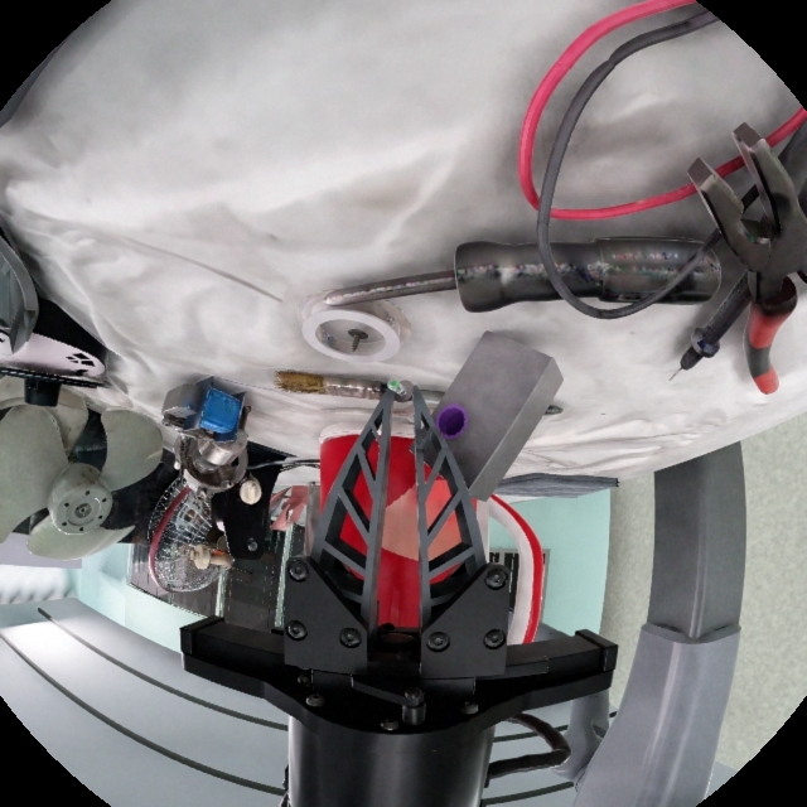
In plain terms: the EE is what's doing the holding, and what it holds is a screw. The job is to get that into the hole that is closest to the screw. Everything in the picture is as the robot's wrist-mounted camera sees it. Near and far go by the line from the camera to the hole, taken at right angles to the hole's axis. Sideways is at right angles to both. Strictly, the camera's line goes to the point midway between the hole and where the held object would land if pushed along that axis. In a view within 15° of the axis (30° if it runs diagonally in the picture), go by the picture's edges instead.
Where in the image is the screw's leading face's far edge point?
(399, 388)

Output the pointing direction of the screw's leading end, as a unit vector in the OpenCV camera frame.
[0.54, 0.32, 0.78]

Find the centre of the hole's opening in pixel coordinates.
(451, 421)

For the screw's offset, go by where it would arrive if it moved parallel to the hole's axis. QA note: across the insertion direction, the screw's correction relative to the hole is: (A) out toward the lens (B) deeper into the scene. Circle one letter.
A

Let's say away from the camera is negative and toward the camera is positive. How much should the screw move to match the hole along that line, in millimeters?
+5.3 mm

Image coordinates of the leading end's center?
(406, 393)

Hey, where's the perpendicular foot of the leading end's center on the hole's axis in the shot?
(416, 399)

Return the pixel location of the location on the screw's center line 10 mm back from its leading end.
(390, 382)

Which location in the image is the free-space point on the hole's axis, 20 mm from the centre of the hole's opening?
(424, 404)

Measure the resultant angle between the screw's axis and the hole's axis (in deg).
3°
